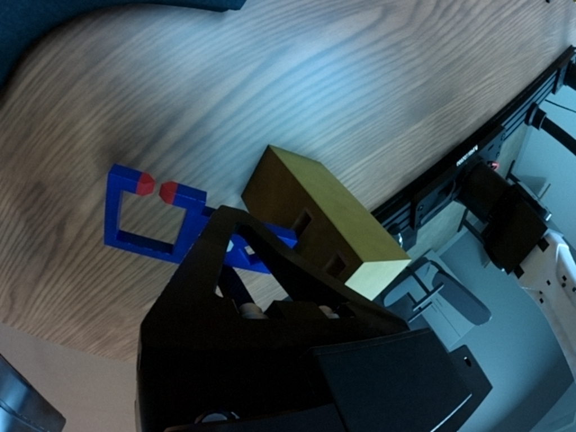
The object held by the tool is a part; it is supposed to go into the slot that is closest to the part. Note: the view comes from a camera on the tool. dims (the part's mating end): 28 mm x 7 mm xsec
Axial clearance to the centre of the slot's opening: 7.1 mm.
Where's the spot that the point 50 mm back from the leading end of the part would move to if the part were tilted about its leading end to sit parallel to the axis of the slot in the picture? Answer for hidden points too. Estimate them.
(185, 249)
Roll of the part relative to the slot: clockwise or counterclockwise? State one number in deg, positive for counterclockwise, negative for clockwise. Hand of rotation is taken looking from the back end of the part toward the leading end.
-6
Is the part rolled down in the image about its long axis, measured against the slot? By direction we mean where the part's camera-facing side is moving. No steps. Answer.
Yes
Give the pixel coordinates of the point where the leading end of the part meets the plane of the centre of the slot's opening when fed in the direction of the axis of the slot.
(292, 254)
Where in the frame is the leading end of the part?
(281, 254)
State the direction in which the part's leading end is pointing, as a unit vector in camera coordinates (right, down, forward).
[0.85, 0.26, 0.45]
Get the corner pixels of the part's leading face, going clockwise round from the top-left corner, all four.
(294, 230), (297, 241), (270, 274), (268, 264)
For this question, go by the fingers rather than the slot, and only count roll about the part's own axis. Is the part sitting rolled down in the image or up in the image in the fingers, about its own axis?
Down
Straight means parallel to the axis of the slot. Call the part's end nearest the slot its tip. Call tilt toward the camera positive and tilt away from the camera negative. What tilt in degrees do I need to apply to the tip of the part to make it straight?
-11°
